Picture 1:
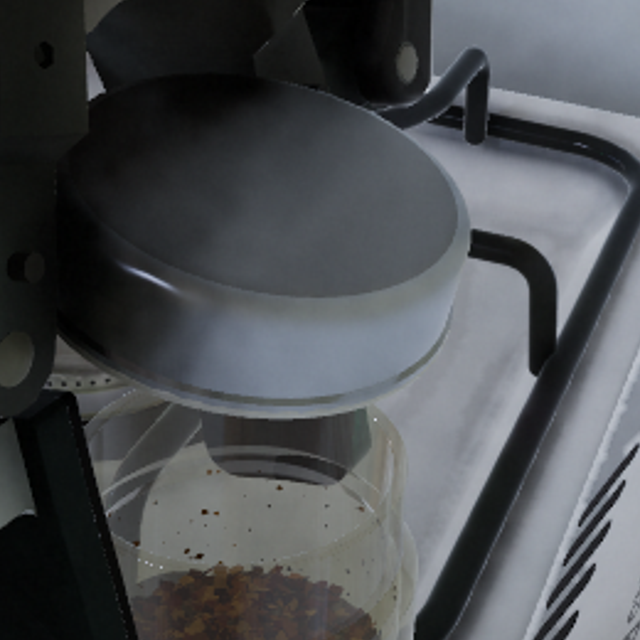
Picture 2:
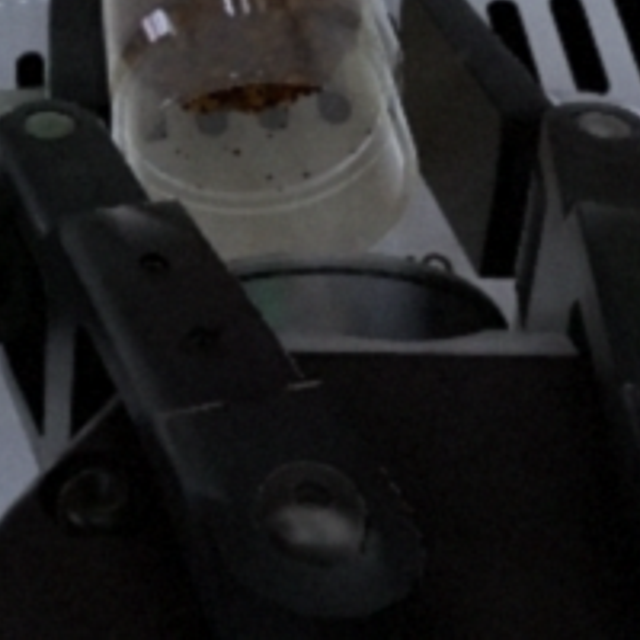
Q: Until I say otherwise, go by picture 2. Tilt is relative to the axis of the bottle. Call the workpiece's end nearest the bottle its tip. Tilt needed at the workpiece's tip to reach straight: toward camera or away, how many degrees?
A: Away, 11°
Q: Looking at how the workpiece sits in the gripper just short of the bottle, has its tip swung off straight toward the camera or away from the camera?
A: Its tip has swung 11° toward the camera.
